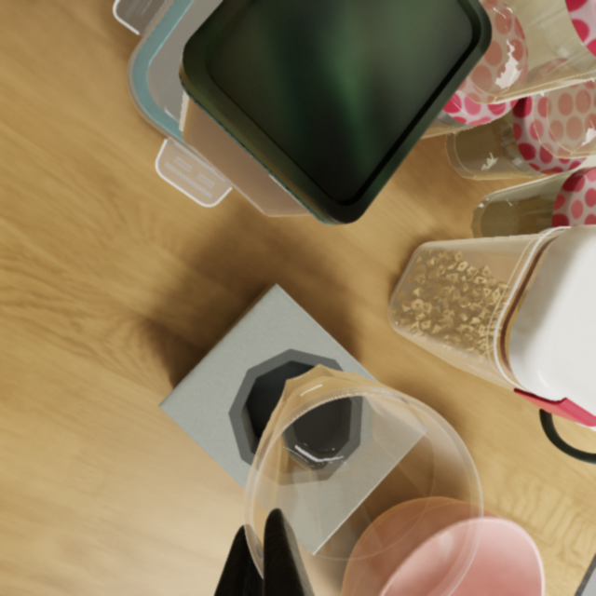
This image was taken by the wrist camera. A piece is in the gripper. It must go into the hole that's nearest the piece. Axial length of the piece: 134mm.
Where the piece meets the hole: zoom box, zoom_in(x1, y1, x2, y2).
zoom_in(200, 270, 470, 540)
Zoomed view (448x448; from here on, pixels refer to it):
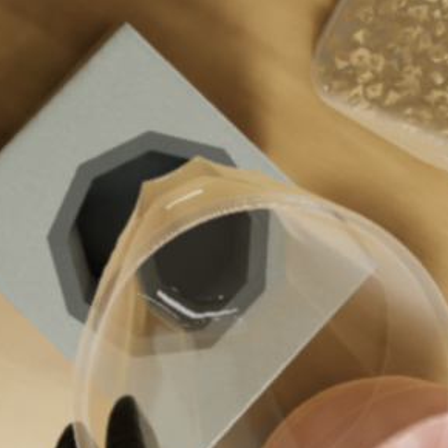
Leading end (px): (206, 242)
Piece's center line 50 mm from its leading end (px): (221, 279)
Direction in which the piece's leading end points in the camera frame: [-0.04, 0.04, 1.00]
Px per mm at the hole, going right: 2.5
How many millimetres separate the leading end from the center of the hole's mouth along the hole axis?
Unclear when looking along the axis: probably 0 to 24 mm. A look from the side would help.
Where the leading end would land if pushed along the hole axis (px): (205, 241)
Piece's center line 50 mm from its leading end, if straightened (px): (221, 279)
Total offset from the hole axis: 18.1 mm
